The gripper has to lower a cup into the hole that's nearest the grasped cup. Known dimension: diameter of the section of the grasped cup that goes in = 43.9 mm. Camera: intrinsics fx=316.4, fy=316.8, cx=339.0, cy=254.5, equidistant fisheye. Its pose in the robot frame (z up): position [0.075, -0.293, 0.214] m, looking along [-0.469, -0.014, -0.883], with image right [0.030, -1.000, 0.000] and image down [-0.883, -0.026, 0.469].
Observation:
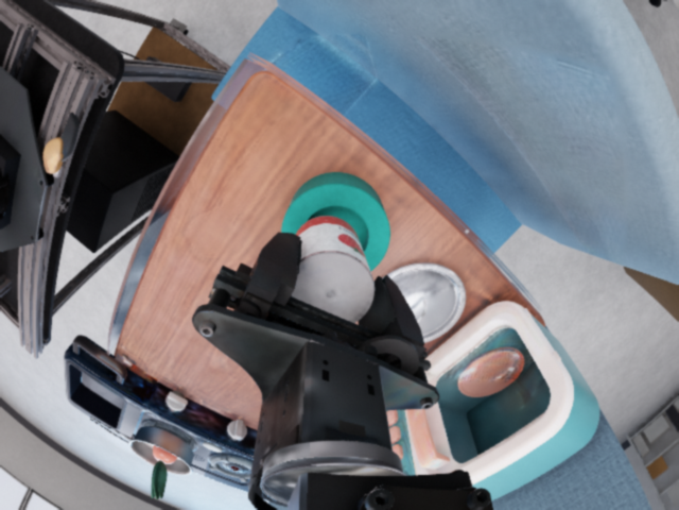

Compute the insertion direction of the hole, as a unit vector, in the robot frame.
[0.00, 0.00, -1.00]
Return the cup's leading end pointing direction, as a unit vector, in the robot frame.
[-0.08, 0.07, -1.00]
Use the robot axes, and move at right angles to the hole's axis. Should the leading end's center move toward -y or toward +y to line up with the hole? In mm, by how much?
6 mm -y
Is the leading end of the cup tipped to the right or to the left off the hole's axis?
Left
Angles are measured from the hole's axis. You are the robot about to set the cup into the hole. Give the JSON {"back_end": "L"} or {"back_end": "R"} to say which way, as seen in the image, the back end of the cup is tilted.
{"back_end": "R"}
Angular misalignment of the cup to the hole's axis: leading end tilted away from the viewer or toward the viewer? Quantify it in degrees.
4° away
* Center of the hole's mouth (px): [335, 237]
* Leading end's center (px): [326, 247]
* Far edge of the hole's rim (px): [334, 266]
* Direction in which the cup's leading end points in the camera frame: [-0.07, -0.40, 0.91]
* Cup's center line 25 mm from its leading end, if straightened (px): [324, 266]
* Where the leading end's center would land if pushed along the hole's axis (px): [326, 236]
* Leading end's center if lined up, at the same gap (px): [335, 248]
